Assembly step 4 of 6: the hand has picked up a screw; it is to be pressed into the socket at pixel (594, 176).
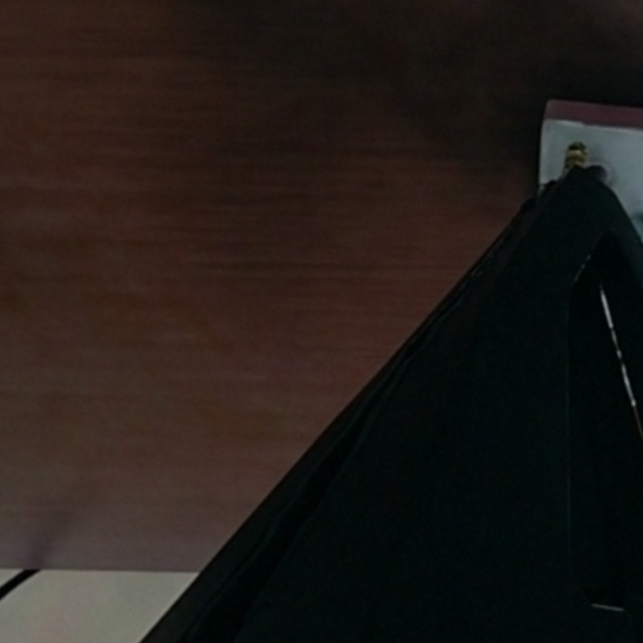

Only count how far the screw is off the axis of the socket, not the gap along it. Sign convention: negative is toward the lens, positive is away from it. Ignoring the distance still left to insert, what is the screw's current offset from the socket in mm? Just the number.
-8.5

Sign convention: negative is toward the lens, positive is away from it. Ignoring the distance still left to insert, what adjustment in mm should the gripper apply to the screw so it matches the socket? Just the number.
8.5

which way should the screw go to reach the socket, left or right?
right

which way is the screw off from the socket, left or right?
left
